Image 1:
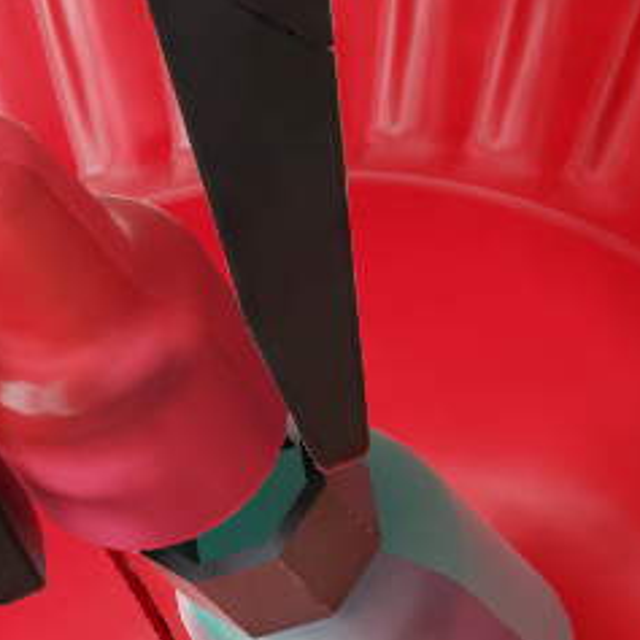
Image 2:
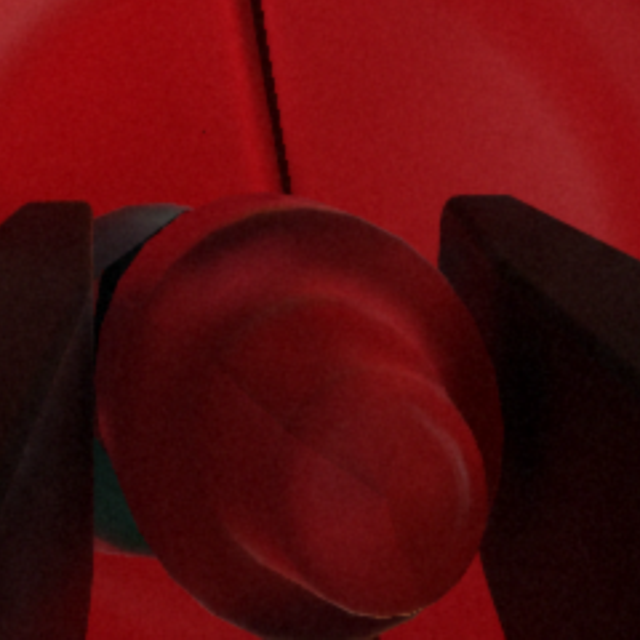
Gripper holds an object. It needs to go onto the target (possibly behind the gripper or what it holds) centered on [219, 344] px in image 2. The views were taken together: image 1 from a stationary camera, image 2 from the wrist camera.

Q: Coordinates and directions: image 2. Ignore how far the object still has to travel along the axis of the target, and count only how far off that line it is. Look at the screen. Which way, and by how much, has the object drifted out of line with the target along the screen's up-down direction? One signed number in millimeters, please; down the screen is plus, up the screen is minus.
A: +2.5 mm
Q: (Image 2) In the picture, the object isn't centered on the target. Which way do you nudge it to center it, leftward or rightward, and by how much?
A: Leftward, 2.0 mm
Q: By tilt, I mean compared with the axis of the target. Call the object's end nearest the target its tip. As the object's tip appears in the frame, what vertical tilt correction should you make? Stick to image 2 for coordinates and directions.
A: Tip tilted down
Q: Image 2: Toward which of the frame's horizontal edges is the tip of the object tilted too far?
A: Toward the top edge
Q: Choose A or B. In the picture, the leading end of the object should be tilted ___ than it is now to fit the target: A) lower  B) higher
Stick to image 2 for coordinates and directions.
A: A
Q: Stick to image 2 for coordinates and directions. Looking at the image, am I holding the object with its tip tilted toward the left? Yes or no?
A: No
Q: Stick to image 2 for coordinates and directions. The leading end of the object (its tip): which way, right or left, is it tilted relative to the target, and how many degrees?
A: Right, 5°
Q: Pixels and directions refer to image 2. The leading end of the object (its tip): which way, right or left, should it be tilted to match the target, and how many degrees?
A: Left, 5°
